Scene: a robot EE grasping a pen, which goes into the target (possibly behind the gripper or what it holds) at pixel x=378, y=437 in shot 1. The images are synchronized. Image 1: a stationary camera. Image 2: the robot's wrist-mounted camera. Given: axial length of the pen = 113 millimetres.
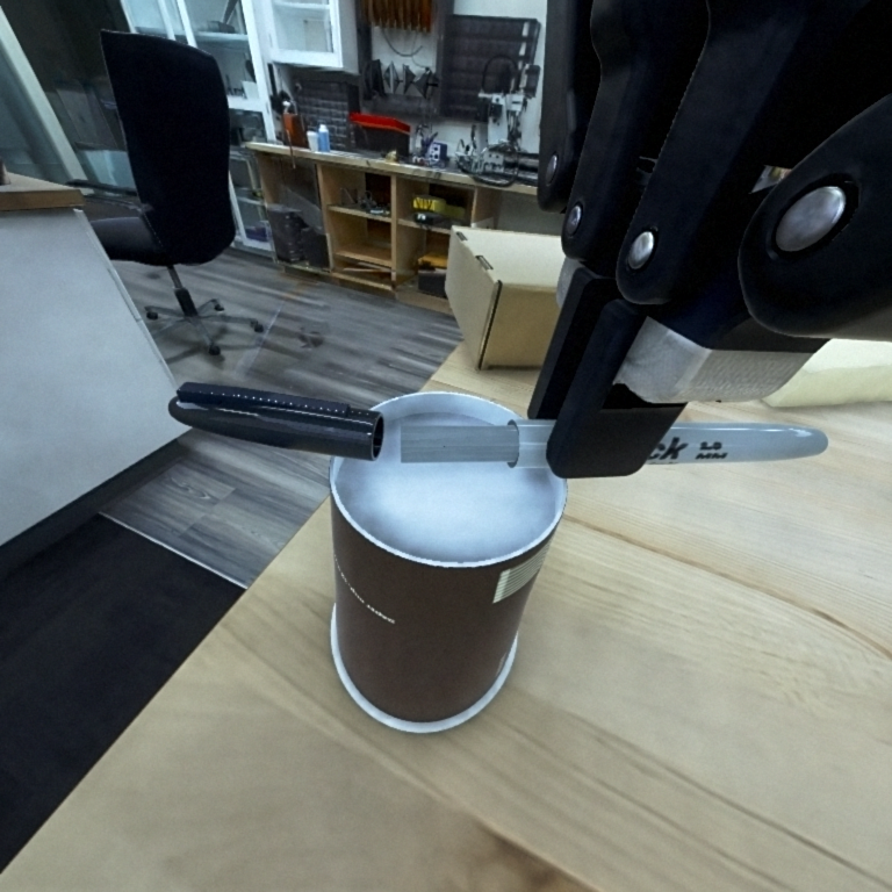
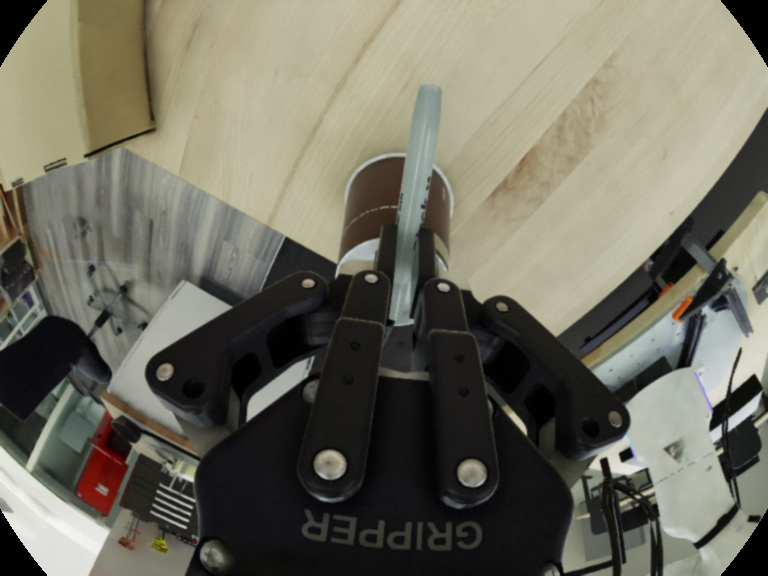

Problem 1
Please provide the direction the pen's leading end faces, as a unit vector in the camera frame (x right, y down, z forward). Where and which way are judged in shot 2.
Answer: [-0.10, 0.75, 0.65]

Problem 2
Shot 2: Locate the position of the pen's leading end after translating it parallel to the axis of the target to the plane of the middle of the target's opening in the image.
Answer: (390, 322)

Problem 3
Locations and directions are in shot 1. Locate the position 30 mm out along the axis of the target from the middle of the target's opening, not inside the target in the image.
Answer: (499, 455)

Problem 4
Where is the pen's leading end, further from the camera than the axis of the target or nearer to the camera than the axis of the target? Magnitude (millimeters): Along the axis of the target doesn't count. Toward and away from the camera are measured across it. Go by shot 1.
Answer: 4 mm nearer

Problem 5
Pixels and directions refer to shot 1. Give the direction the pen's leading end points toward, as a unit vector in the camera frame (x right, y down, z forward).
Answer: [-0.99, 0.01, -0.12]

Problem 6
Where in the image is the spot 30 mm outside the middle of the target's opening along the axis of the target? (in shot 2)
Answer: (403, 277)

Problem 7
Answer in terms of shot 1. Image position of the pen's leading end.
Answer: (401, 444)

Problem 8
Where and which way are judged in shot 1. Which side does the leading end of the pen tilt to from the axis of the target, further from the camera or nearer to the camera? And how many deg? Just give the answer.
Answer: 8° nearer

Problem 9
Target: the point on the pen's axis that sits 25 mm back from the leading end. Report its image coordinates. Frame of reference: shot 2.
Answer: (400, 278)

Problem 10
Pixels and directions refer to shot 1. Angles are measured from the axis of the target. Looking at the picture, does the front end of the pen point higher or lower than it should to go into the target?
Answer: lower

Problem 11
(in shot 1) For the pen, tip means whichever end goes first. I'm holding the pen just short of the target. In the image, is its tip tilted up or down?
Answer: Down

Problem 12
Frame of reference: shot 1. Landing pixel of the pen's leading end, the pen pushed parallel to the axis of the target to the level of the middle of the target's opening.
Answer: (374, 440)

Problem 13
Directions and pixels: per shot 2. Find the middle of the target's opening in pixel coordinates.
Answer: (384, 318)

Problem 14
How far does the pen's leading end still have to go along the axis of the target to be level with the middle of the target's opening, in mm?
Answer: 6 mm

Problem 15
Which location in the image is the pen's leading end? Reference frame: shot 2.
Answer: (394, 314)

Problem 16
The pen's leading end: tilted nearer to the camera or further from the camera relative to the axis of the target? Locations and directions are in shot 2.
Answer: further
